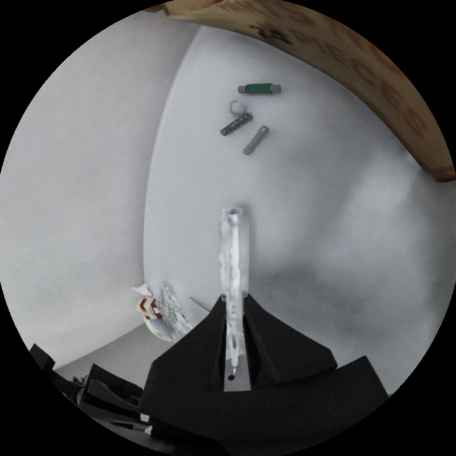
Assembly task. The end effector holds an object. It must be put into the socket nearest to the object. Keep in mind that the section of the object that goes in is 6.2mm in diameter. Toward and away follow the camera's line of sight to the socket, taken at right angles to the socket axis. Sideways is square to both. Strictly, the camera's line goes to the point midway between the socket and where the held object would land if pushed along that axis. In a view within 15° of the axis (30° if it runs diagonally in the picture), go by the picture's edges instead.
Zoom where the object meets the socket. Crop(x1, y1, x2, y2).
crop(180, 330, 280, 430)
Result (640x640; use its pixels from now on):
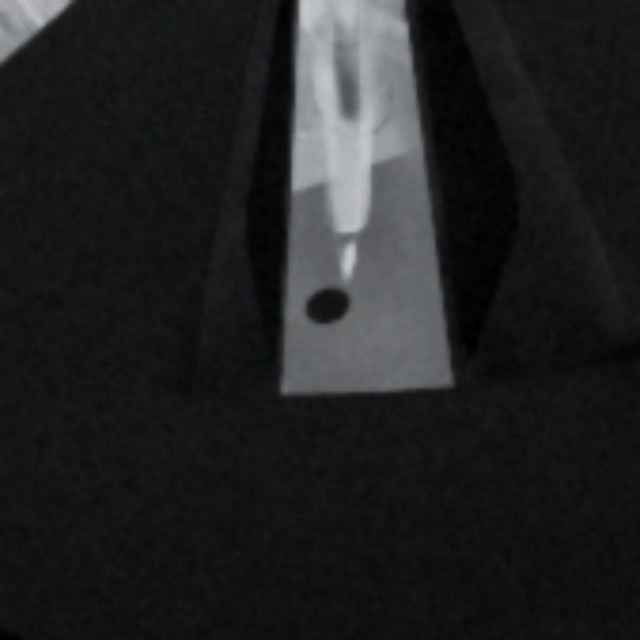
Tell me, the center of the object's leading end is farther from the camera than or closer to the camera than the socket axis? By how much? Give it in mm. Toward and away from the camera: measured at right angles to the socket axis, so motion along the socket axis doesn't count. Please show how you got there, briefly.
Leading end at (346, 273), socket at (327, 305)
Gap along the axis ≈ 9.7 mm
Pushed straight in, it lands at (368, 301)
Its miss has a component of 17.8 px closer to the camera
Scale that way ≈ 4.92 px/mm
Offset = 17.8 / 4.92 = 3.6 mm
Final answer: closer, 3.6 mm
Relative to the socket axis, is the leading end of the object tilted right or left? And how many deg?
left, 17°
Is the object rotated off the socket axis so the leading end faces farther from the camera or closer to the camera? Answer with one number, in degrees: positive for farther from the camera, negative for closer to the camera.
11
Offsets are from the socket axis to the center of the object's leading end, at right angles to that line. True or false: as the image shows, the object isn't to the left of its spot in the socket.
True
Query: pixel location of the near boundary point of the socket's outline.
(338, 319)
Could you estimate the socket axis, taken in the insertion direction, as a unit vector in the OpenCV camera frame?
[0.36, 0.93, 0.10]
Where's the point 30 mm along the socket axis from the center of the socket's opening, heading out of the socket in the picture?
(250, 211)
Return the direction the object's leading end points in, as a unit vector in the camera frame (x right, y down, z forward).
[0.02, 0.99, 0.14]
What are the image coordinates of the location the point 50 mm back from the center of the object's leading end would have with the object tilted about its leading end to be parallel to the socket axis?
(204, 77)
